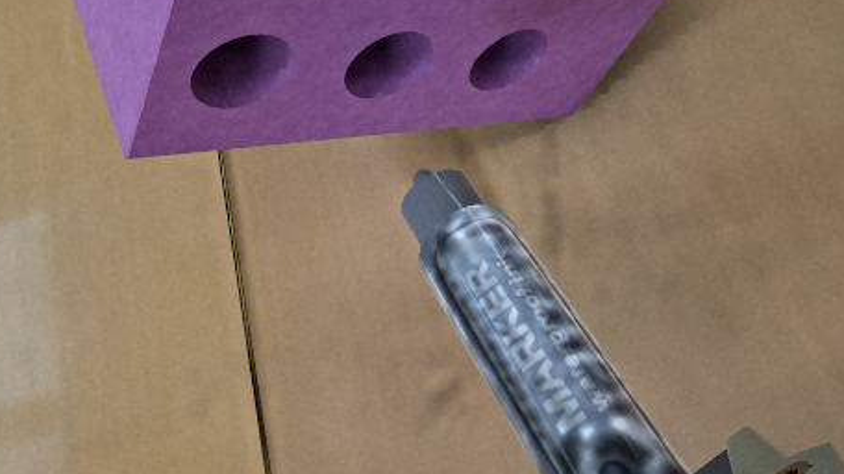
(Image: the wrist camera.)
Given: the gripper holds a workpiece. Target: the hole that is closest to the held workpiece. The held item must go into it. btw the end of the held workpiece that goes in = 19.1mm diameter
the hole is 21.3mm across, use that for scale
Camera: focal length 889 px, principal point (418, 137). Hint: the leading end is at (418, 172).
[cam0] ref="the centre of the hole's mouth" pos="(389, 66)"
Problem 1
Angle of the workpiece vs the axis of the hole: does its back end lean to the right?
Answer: Yes

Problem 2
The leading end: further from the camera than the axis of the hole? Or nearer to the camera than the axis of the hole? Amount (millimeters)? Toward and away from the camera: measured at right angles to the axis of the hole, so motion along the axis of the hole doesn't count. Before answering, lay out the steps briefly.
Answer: Leading end at (418, 172), hole at (389, 66)
Gap along the axis ≈ 28.0 mm
Pushed straight in, it lands at (364, 69)
Its miss has a component of 8.7 px nearer to the camera
Scale that way ≈ 2.61 px/mm
Offset = 8.7 / 2.61 = 3.3 mm
Final answer: 3.3 mm nearer

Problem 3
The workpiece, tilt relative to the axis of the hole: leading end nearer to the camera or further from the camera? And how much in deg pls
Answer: 11° further

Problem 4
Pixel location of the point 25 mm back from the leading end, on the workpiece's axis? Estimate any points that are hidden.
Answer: (477, 264)

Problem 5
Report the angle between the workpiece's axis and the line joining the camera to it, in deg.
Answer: 52

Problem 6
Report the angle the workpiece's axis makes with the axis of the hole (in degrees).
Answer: 12
